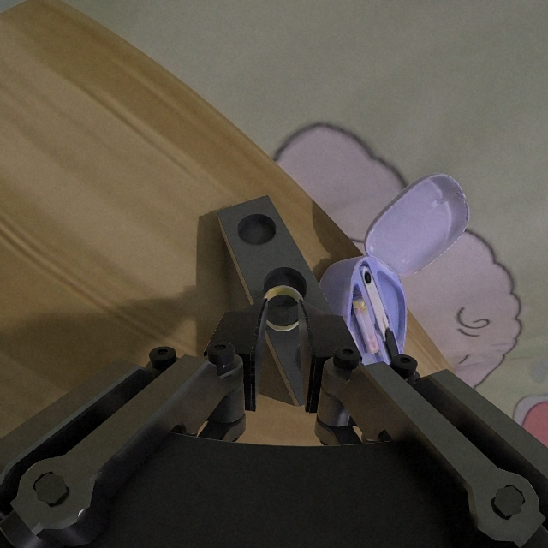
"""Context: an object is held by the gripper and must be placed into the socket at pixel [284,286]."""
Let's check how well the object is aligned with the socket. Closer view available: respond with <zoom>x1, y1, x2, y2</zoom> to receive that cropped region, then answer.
<zoom>210, 220, 390, 400</zoom>
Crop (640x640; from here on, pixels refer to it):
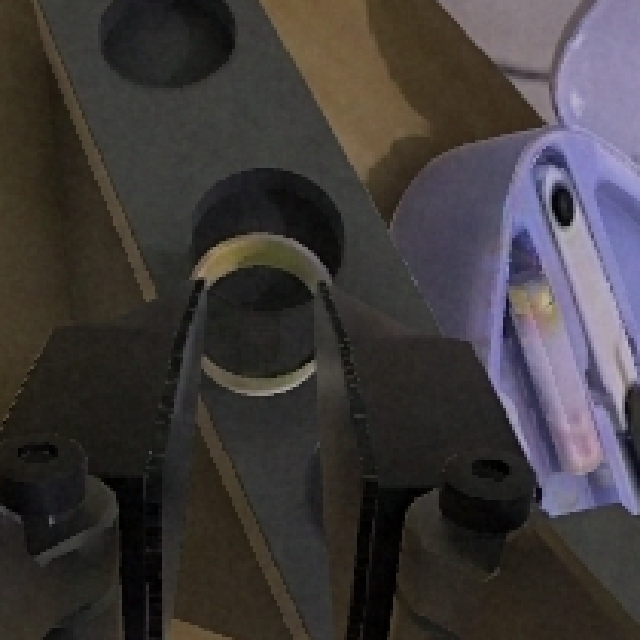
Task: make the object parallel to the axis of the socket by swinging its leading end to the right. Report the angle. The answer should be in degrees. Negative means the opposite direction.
-1
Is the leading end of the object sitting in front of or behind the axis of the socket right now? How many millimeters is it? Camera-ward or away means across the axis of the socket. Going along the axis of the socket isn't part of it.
In front, 16 mm
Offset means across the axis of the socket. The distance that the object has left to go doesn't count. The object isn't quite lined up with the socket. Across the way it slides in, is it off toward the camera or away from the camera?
toward
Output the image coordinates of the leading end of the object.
x=259, y=326
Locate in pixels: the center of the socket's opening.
x=267, y=236
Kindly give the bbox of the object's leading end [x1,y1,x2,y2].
[188, 260, 329, 395]
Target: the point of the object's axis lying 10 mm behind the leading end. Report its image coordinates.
x=260, y=306
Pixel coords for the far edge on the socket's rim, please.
x=274, y=167
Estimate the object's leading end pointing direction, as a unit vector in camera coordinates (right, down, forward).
[0.01, 0.39, 0.92]
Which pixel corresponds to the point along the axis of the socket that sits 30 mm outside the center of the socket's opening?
x=277, y=132
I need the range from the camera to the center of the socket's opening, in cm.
14.4 cm
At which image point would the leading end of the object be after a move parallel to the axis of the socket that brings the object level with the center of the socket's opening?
x=257, y=338
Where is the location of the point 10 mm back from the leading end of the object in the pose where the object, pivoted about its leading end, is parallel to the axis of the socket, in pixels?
x=261, y=300
